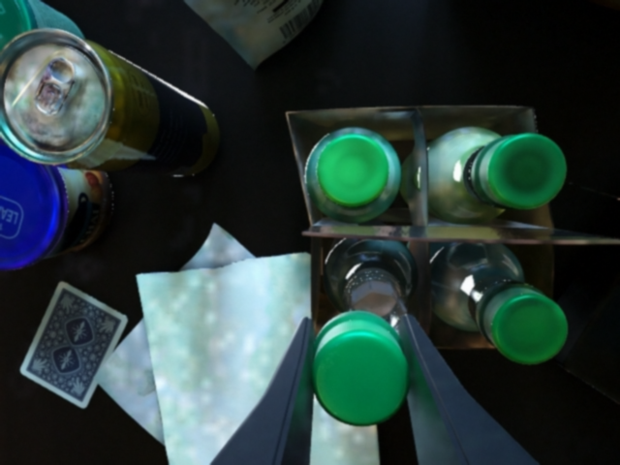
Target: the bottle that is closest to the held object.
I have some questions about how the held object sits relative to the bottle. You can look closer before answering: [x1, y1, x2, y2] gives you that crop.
[240, 210, 440, 410]
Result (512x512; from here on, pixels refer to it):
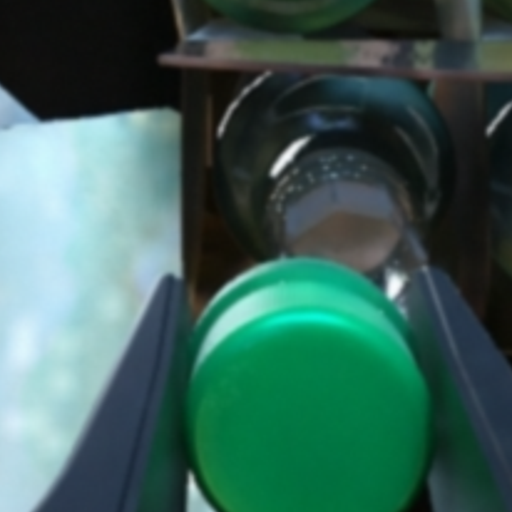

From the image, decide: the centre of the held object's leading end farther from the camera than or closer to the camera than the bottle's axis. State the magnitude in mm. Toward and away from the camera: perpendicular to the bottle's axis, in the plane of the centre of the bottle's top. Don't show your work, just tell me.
1.6 mm farther

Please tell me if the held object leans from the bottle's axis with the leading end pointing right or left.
Left
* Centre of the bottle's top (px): [351, 274]
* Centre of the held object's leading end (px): [301, 367]
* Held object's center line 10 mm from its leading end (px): [304, 399]
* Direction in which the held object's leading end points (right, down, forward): [0.08, -0.07, 0.99]
